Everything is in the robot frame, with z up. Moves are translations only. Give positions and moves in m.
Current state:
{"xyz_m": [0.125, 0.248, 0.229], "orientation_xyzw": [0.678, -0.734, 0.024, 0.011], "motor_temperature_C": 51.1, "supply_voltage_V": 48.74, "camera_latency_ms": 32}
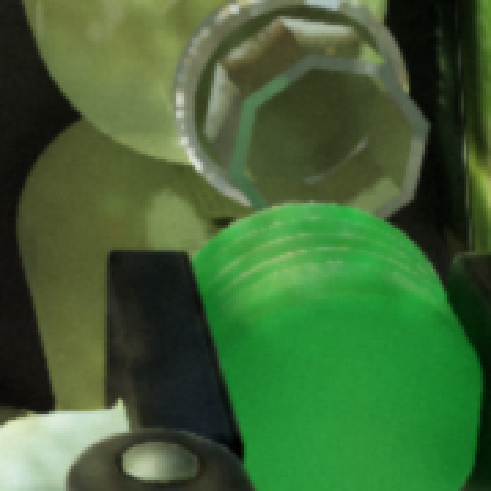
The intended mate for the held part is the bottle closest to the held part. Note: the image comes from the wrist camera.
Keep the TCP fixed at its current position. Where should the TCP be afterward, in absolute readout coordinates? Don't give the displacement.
[0.125, 0.248, 0.229]
